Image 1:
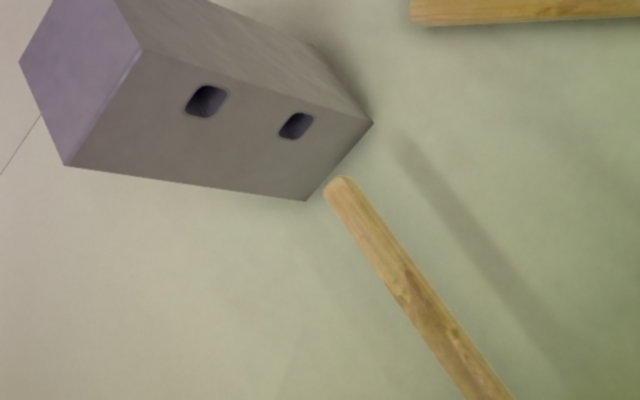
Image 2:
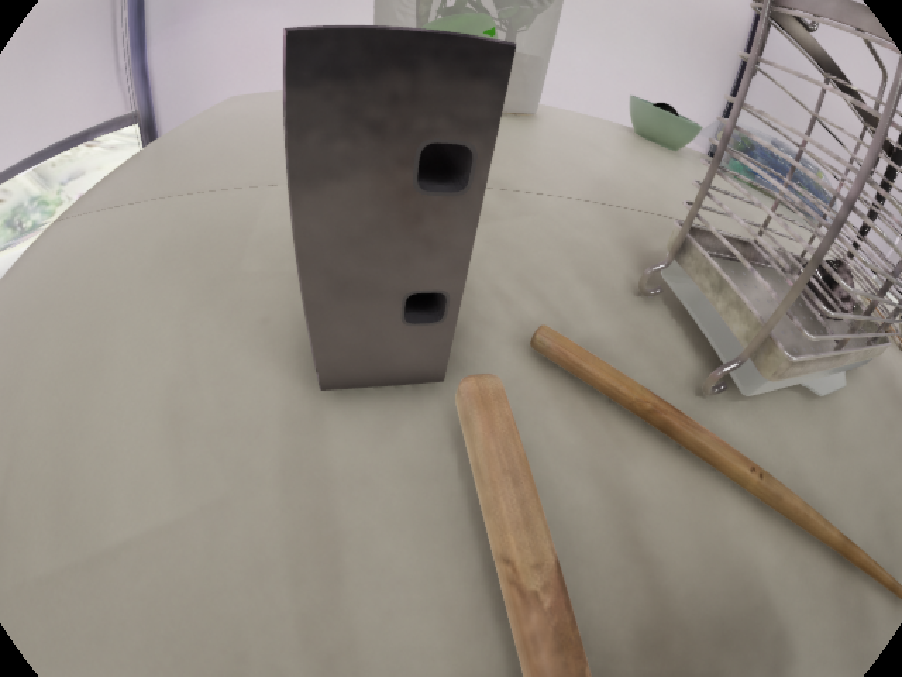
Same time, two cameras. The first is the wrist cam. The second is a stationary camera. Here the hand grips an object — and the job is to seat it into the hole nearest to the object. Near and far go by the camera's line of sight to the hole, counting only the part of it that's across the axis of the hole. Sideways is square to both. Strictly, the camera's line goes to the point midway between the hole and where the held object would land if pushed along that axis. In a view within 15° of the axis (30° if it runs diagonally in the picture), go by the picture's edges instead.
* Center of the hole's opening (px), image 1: (296, 126)
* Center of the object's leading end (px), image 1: (335, 183)
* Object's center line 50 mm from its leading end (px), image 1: (455, 351)
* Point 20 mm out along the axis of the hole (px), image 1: (332, 178)
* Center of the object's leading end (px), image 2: (475, 382)
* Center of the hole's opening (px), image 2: (425, 308)
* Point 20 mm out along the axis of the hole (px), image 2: (443, 380)
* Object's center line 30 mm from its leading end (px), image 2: (527, 565)
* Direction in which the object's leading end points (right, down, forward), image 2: [-0.20, -0.76, 0.62]
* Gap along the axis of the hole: 0.0263 m
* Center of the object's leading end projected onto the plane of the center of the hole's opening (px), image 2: (444, 283)
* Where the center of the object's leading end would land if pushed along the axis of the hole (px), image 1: (285, 112)

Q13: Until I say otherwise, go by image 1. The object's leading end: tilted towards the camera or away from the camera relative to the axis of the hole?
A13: Towards

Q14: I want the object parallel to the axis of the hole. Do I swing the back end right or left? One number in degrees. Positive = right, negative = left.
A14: -1

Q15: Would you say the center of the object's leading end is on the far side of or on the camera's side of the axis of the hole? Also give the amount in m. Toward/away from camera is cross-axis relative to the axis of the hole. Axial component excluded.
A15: Camera's side, 0.0080 m

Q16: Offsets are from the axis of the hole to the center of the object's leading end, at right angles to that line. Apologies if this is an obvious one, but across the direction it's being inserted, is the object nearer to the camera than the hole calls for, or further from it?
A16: nearer

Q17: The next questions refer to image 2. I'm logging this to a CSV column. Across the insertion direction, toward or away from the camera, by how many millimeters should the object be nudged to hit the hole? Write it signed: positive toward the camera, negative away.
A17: -5.8

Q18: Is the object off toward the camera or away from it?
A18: toward
